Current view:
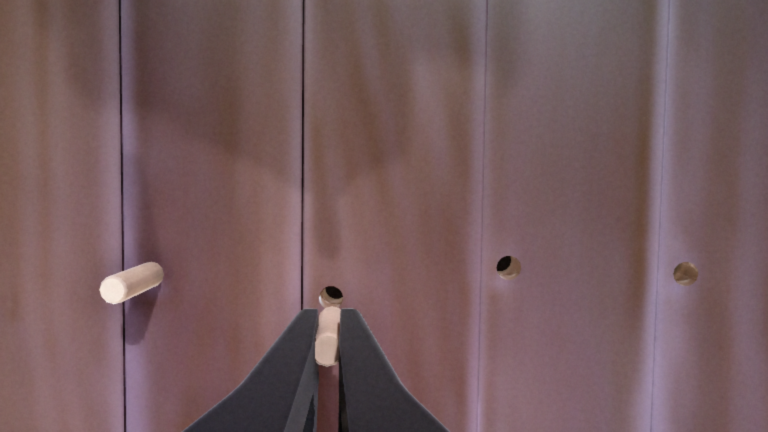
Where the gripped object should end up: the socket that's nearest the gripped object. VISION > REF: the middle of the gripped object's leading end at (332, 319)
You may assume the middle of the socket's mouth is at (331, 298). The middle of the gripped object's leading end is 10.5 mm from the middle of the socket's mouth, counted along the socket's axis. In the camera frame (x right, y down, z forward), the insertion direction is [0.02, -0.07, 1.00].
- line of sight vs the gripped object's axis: 9 deg
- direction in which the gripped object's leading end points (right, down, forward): [-0.06, 0.00, 1.00]
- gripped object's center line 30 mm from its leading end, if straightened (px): (312, 362)
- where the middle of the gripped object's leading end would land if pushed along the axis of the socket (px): (336, 308)

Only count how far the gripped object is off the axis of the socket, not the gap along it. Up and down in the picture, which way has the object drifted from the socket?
Down

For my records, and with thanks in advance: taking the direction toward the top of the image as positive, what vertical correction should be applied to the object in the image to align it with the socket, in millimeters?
+2.4 mm

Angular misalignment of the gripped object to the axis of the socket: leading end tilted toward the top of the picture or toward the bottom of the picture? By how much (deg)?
down, 4 deg

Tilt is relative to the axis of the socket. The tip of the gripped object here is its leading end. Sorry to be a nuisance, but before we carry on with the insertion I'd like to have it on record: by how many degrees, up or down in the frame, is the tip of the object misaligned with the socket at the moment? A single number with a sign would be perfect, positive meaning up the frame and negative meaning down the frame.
-4°

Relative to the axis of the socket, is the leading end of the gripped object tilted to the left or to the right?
left

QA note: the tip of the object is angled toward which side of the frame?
Left
